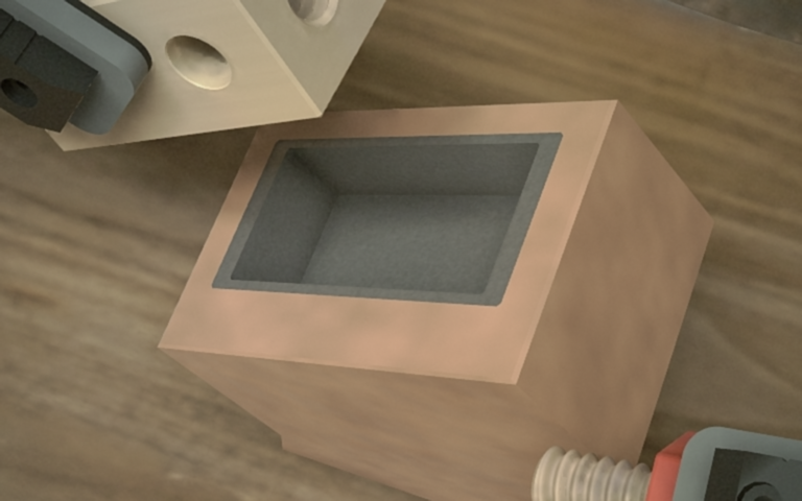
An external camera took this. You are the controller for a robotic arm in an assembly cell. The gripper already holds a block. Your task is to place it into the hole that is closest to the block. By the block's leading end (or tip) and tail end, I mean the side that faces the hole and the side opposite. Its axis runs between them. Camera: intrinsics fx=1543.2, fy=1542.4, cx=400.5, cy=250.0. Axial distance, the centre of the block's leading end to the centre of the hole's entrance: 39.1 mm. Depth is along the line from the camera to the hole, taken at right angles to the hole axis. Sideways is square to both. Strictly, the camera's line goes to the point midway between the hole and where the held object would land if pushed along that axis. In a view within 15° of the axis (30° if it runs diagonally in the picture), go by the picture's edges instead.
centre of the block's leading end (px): (221, 76)
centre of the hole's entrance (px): (376, 214)
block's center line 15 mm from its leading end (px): (172, 12)
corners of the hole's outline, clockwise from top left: (288, 148), (540, 142), (483, 294), (229, 279)
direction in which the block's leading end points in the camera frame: [0.49, 0.65, 0.58]
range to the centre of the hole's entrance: 28.7 cm
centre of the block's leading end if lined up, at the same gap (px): (247, 93)
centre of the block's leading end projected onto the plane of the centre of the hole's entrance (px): (350, 195)
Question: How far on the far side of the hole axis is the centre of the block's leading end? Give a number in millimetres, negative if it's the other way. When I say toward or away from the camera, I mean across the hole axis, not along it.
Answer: 9.6
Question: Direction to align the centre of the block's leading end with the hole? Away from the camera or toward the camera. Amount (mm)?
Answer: toward, 9.6 mm
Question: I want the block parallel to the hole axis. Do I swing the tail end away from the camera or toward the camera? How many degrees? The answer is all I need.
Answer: toward, 6 deg
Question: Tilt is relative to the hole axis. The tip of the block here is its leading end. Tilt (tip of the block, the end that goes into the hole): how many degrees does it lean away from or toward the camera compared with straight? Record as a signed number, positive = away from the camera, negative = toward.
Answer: -6°
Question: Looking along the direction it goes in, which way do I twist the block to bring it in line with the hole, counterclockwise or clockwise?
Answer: Twist it 5° clockwise.
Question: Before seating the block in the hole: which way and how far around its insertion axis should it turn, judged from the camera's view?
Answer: clockwise 5°
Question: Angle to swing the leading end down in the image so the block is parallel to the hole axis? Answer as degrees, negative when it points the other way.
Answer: -9
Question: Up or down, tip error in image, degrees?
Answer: Down 9°
